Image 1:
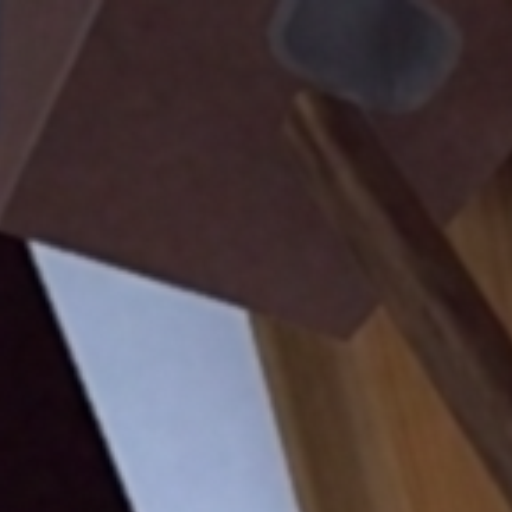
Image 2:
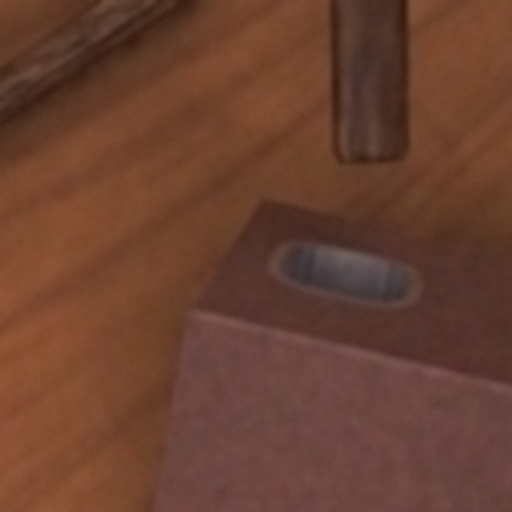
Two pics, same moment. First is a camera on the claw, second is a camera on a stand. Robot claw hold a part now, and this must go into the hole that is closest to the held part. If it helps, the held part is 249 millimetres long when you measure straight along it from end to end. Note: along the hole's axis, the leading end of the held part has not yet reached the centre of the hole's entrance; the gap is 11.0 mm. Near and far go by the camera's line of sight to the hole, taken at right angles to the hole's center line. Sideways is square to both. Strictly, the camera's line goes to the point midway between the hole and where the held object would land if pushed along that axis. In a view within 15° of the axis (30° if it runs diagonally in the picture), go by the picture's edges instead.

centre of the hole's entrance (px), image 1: (367, 42)
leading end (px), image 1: (319, 121)
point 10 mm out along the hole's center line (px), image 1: (376, 135)
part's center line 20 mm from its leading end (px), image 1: (436, 303)
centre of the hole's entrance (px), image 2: (346, 273)
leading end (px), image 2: (371, 162)
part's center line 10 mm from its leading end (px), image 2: (369, 31)
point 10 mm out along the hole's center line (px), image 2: (372, 159)
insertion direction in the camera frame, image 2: [-0.16, 0.82, 0.54]
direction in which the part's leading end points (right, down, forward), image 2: [0.05, 0.96, 0.27]
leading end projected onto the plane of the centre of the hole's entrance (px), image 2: (342, 290)
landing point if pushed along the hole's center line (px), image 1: (310, 15)
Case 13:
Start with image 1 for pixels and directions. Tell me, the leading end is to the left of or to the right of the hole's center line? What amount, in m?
0.0041 m left
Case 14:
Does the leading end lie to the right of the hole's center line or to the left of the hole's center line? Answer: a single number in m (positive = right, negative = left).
-0.0041
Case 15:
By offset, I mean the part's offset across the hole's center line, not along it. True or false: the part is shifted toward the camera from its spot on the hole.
True
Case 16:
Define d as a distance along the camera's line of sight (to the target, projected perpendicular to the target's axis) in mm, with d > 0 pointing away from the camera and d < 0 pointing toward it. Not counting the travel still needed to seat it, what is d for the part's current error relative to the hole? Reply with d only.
-1.8
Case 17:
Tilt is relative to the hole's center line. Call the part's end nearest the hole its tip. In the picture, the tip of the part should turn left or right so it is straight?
right
